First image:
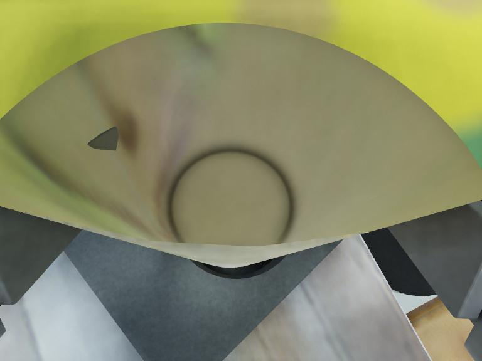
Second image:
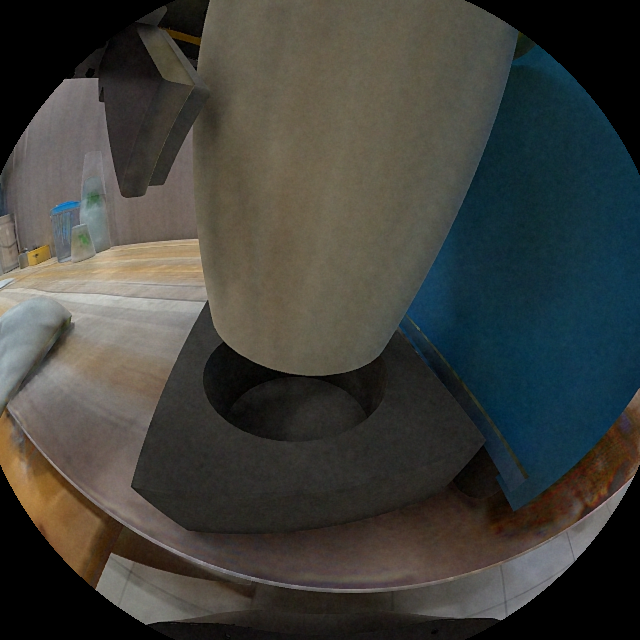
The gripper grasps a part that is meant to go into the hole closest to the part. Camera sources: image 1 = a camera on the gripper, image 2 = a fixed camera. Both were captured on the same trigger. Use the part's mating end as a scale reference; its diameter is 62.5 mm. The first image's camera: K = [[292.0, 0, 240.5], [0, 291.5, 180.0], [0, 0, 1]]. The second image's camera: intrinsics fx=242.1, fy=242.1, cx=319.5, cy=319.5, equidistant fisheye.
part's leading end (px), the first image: (230, 202)
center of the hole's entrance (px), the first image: (236, 210)
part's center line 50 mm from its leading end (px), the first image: (231, 138)
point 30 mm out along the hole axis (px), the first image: (238, 197)
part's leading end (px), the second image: (301, 315)
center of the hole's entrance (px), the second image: (295, 363)
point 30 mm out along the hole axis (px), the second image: (295, 278)
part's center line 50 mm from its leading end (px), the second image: (333, 145)
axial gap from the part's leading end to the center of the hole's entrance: 17.2 mm
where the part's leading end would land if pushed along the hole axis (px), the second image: (300, 359)
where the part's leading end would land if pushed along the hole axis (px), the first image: (230, 209)
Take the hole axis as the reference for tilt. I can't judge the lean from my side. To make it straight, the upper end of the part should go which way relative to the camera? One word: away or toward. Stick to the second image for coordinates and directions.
away
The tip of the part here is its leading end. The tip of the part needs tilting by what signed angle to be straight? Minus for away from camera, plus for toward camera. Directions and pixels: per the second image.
+5°
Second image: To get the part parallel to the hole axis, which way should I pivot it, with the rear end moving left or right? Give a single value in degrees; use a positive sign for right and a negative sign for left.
-7
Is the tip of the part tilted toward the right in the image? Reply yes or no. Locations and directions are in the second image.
no
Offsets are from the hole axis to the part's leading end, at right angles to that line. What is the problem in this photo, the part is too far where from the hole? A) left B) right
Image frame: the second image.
B
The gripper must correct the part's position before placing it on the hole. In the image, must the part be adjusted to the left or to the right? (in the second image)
To the left
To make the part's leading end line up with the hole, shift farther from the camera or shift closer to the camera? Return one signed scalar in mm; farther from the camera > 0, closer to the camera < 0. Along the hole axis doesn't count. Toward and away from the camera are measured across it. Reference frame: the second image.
-2.1
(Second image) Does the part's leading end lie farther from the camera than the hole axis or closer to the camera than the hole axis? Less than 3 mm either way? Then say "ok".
ok
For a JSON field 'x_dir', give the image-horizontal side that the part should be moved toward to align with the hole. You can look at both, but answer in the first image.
right
